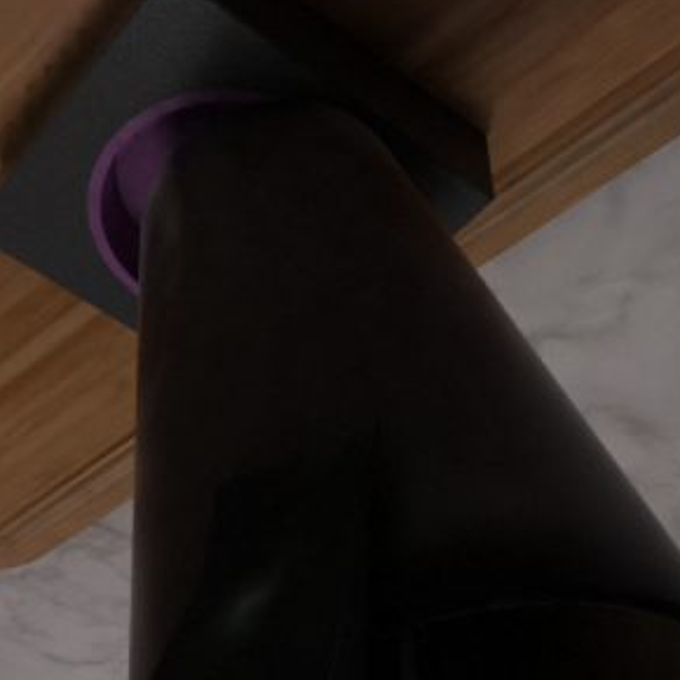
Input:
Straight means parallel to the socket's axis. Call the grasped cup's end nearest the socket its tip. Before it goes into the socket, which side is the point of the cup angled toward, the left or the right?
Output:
It's angled toward the left.
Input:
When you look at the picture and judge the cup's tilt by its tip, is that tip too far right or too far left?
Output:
The tip is too far left.
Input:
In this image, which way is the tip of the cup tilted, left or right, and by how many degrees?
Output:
Left, 12 degrees
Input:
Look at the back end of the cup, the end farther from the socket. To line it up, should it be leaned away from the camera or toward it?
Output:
Away
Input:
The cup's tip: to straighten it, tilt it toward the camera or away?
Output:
Toward, by 9°.
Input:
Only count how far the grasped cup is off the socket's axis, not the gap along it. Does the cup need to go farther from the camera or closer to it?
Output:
Farther from the camera, by 9.1 mm.
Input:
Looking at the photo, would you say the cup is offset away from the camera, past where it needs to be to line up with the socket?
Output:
No
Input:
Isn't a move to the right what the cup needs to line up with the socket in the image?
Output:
No
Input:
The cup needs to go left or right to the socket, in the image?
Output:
Left
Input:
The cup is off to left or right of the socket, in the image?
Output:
Right
